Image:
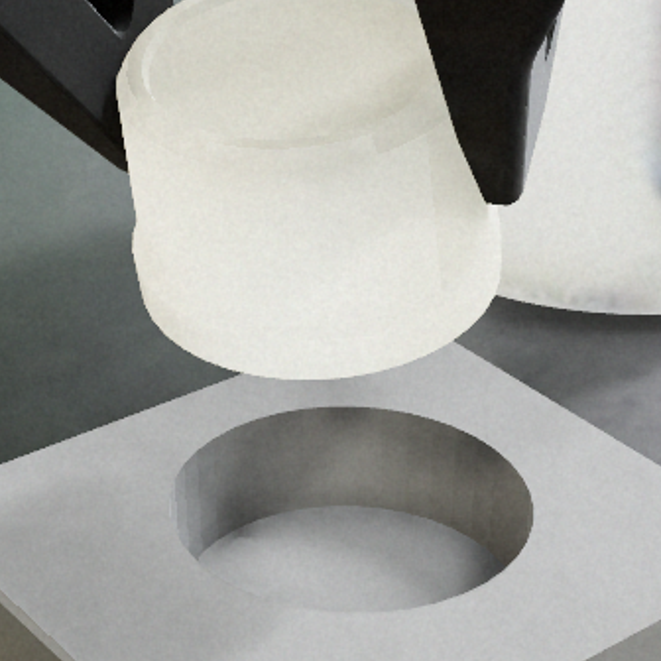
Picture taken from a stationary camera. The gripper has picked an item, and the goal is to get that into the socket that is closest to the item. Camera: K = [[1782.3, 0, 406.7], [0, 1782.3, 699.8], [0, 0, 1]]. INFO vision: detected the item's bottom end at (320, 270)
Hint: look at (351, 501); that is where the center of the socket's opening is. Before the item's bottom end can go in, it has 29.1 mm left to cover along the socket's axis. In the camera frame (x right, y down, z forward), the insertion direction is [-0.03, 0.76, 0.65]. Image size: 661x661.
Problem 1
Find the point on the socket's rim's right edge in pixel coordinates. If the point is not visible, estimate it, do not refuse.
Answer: (536, 502)
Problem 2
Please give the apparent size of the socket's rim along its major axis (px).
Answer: 364 px
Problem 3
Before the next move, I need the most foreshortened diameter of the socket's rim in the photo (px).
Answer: 206 px
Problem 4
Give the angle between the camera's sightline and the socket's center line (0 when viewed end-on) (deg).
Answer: 56°
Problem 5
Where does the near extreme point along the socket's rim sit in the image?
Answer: (352, 614)
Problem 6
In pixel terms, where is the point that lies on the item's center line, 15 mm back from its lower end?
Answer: (305, 150)
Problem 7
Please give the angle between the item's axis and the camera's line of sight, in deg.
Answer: 55°
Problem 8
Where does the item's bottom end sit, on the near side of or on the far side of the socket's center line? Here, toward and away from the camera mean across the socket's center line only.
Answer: far side
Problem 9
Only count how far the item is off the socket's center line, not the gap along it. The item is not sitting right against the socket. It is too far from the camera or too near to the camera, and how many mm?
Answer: Too far from the camera, by 2.0 mm.
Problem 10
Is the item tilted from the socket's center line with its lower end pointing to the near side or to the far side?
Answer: far side
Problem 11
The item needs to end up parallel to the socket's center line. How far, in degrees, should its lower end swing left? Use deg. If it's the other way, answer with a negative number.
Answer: 6
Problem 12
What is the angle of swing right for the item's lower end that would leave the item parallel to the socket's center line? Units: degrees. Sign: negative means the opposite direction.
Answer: -6
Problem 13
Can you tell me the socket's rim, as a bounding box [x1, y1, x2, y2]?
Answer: [169, 406, 533, 612]
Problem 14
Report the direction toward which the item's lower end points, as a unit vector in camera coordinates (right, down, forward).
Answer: [0.07, 0.65, 0.76]
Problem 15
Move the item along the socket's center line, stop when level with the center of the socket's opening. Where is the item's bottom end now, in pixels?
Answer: (321, 492)
